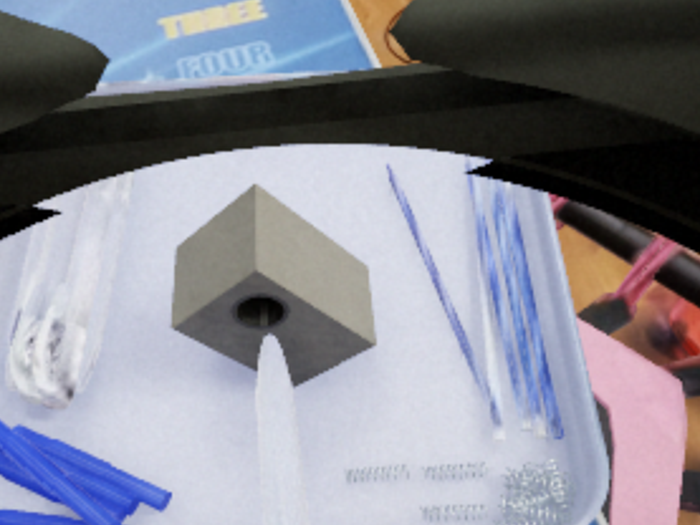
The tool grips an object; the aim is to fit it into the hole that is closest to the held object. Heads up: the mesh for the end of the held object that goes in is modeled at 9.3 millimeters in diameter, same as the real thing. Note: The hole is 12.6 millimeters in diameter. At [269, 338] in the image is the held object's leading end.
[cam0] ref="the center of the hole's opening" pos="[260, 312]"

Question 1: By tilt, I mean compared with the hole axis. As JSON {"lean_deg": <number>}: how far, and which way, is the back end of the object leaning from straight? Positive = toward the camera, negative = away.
{"lean_deg": 6}
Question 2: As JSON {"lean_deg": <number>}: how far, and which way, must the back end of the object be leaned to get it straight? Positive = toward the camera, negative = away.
{"lean_deg": -6}
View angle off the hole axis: 53 degrees
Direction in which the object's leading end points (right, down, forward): [-0.07, -0.82, 0.57]
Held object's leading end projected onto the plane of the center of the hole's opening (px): [269, 321]
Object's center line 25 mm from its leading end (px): [276, 416]
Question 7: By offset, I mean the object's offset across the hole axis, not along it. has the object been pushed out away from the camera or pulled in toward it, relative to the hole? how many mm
pushed out away from the camera, 4 mm
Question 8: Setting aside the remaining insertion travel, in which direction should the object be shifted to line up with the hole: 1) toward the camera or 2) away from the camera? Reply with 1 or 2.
1
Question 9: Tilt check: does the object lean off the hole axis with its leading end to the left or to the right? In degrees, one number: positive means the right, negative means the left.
-3
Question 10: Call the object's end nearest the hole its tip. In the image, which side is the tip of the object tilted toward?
Left
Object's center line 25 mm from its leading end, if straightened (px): [271, 422]
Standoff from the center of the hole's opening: 6 mm
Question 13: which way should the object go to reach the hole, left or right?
left
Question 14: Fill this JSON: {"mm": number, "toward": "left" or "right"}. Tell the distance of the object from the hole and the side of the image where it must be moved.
{"mm": 2, "toward": "left"}
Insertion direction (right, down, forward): [-0.02, -0.87, 0.49]
